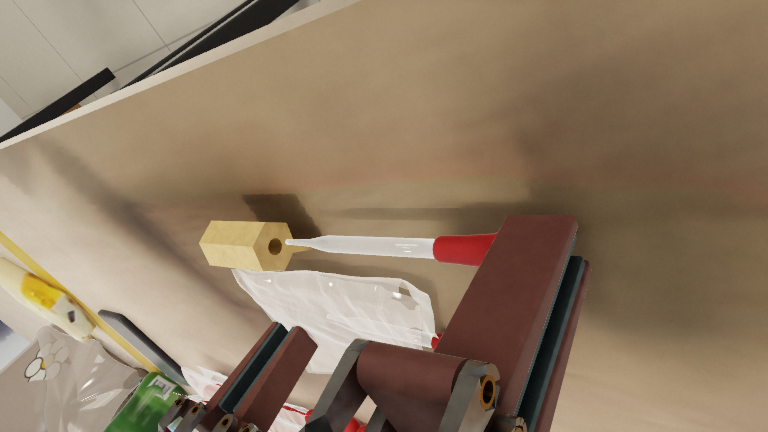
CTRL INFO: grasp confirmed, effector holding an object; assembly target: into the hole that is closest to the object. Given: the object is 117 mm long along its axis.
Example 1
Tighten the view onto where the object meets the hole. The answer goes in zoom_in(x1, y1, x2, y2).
zoom_in(250, 200, 350, 300)
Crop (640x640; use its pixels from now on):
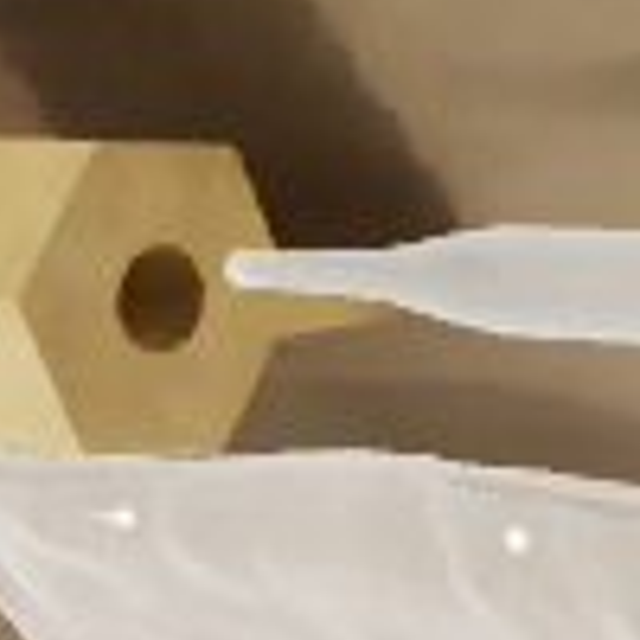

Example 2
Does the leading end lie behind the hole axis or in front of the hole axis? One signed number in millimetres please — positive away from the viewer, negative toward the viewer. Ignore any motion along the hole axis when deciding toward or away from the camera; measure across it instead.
1.7

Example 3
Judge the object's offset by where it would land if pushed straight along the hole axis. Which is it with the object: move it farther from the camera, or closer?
Move it closer to the camera, 1.7 mm.
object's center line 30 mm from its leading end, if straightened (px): (553, 287)
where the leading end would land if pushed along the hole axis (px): (183, 263)
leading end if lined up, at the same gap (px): (219, 303)

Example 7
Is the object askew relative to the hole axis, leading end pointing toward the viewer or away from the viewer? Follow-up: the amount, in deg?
toward, 0.7°
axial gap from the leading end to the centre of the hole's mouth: 6.1 mm
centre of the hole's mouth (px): (161, 299)
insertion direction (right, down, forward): [-0.78, -0.01, 0.63]
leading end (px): (240, 267)
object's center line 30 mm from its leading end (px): (558, 282)
